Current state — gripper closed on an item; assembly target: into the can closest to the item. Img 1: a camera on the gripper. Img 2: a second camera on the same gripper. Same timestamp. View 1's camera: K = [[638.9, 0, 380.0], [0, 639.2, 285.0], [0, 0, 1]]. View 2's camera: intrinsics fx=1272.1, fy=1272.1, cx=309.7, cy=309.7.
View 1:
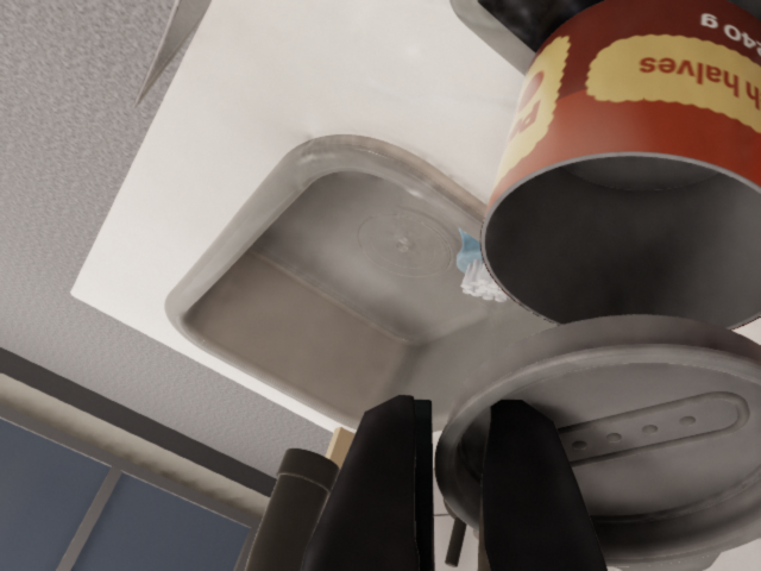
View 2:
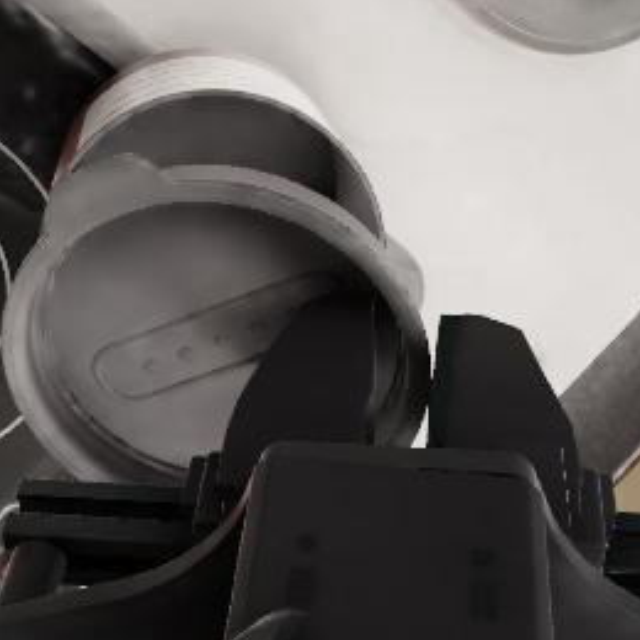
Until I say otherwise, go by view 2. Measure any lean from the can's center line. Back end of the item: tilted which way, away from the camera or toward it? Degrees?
Away from the camera, 12°

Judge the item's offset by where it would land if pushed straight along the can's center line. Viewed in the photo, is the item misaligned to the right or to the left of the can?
Left

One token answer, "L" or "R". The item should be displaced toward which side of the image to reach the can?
R

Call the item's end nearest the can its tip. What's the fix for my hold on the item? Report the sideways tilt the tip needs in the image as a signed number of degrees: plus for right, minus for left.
-14°
